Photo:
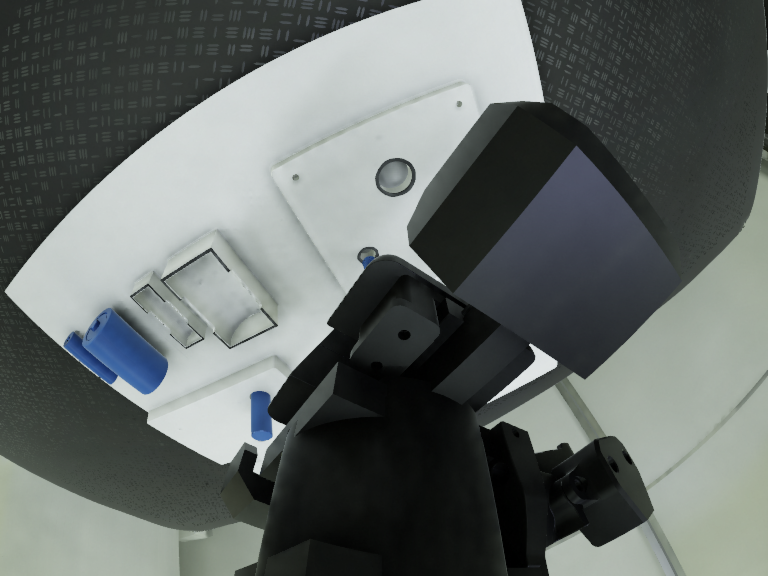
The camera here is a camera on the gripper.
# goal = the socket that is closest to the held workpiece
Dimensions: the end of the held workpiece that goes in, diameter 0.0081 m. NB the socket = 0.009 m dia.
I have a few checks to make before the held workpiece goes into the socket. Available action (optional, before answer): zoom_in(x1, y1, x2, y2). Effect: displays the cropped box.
zoom_in(310, 200, 410, 300)
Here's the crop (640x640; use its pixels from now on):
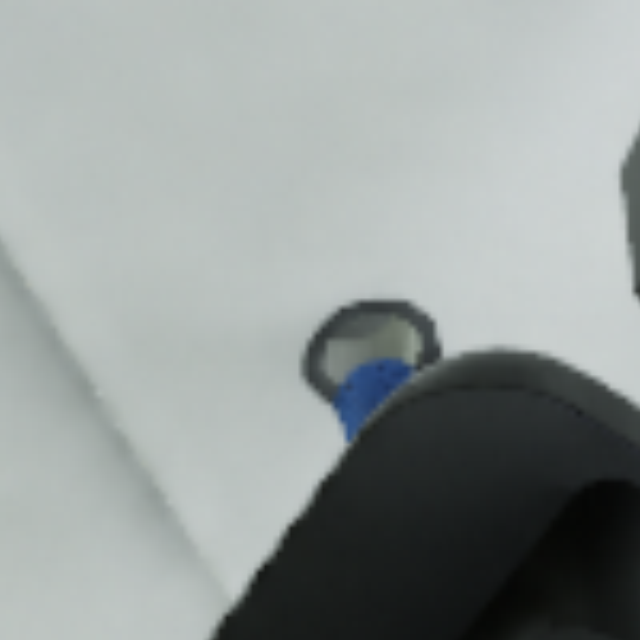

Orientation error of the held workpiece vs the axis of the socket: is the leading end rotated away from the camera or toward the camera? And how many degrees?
Can't tell exactly from this view: probably between 12.0 degrees toward and 18.0 degrees away. I'd look again from closer, or from another side.

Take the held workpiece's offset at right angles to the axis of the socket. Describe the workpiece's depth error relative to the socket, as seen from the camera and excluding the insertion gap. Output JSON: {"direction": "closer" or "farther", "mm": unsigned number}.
{"direction": "closer", "mm": 5.7}

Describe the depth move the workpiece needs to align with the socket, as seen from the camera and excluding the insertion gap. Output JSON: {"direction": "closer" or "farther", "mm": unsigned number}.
{"direction": "farther", "mm": 5.7}

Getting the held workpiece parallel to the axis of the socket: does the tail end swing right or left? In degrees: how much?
Unclear from this view: somewhere between 25.0 degrees left and 4.0 degrees right. A closer look or another angle would help.
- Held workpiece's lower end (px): (380, 396)
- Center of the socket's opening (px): (372, 356)
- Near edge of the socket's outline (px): (358, 317)
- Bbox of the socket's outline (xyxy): [323, 313, 421, 398]
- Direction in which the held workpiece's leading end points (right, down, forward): [-0.32, -0.66, 0.68]
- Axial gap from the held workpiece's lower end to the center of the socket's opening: 13.8 mm
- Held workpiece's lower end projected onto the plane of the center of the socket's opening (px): (348, 310)
